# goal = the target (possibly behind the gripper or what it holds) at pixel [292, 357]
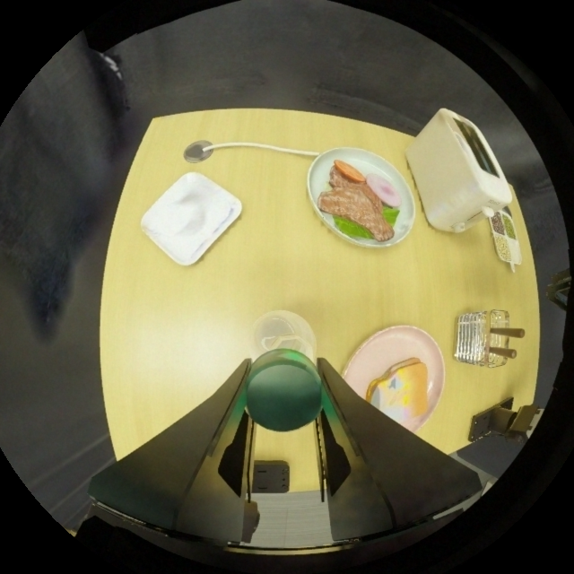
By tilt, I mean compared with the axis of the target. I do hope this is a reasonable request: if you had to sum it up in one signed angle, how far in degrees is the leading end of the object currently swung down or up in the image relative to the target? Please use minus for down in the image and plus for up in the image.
+4.2°
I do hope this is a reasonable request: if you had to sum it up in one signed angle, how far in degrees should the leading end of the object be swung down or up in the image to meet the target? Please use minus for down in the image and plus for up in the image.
-4.2°
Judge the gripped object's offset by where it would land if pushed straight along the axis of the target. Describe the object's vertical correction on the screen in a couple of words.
Move it up
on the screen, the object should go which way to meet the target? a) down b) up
b
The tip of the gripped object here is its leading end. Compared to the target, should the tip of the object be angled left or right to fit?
Left.
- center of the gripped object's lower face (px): (283, 383)
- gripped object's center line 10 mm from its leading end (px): (283, 391)
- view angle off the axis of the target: 11.1 degrees
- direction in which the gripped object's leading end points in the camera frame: [-0.03, 0.08, 1.00]
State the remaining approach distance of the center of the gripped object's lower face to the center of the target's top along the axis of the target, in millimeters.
Can't tell exactly when looking along the axis: roughly 23 to 36 mm. A side view would settle it.
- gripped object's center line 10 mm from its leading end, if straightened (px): (285, 390)
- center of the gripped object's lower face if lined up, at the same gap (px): (299, 367)
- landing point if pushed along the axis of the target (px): (279, 370)
